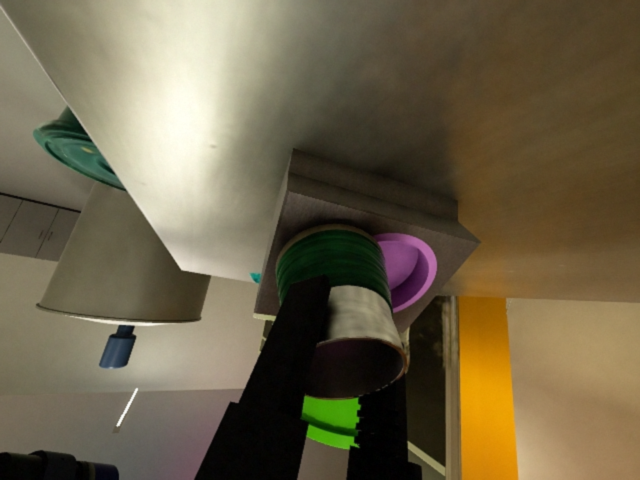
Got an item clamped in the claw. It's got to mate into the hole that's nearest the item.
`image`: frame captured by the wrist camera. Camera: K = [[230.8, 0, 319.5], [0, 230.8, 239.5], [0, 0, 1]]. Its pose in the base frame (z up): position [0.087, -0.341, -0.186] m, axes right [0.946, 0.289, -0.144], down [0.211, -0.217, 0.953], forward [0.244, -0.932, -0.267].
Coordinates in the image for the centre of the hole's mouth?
(379, 281)
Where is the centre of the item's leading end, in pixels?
(330, 269)
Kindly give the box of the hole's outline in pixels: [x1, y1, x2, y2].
[330, 240, 428, 313]
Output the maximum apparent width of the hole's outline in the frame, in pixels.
102
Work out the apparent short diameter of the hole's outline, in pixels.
68
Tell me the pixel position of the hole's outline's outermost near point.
(370, 243)
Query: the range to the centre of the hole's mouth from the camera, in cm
14.6 cm
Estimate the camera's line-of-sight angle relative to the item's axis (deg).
42.5
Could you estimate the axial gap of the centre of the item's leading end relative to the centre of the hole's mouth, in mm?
5.1
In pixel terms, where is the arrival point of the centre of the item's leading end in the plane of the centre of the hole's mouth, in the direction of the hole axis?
(329, 263)
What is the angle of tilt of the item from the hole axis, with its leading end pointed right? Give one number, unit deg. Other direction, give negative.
1.0
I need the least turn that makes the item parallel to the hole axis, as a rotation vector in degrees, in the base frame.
[0, 1, -1]
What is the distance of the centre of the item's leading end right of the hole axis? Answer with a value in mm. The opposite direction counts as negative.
-24.5
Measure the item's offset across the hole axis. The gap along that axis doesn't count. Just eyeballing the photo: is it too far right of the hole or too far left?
It's too far left.
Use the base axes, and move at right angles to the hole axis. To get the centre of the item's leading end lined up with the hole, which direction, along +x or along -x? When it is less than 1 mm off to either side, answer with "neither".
+x
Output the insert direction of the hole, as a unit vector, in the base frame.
[0.00, -0.67, -0.75]
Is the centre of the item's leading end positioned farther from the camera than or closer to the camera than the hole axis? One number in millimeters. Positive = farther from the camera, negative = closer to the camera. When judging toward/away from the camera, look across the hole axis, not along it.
-25.0
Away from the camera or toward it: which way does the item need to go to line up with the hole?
away
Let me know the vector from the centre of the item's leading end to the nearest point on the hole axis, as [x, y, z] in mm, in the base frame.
[34.5, -4.5, 4.0]
